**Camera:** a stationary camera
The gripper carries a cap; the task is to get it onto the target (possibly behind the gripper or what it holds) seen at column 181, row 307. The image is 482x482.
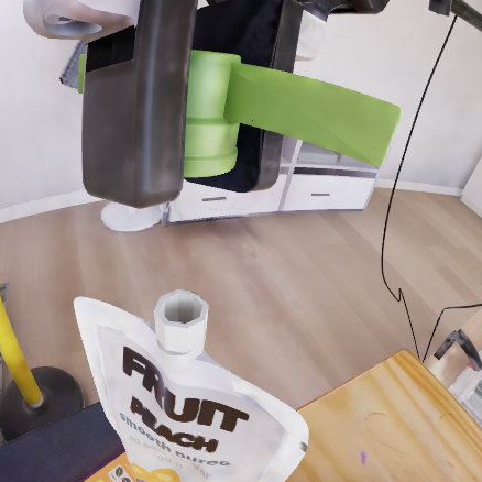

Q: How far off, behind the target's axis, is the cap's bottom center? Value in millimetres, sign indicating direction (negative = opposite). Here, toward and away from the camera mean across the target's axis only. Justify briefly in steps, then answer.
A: Bottom at (184, 161), target at (181, 307)
Gap along the axis ≈ 33.4 mm
Pushed straight on, it lands at (174, 298)
Its miss has a component of 9.1 px away from the viewer
Scale that way ≈ 3.04 px/mm
Offset = 9.1 / 3.04 = 3.0 mm
=> 3.0

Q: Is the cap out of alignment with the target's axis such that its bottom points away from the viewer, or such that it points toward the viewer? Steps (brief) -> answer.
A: Bottom at (184, 161)
20 mm back along its center line: (200, 50)
If it were straight, that would be at (202, 50)
The difference has a component of 0.7 px away from the viewer
At about 0.51 px/mm, that's 0.7 / 0.51 = 1.4 mm
Its tail end leans asin(1.4 / 20) = 4° that way, so its bottom points toward the viewer
=> Toward

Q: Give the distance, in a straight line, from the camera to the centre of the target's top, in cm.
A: 8.3 cm

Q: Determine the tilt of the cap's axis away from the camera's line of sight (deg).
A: 72 deg

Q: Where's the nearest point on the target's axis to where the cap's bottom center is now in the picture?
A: (193, 168)
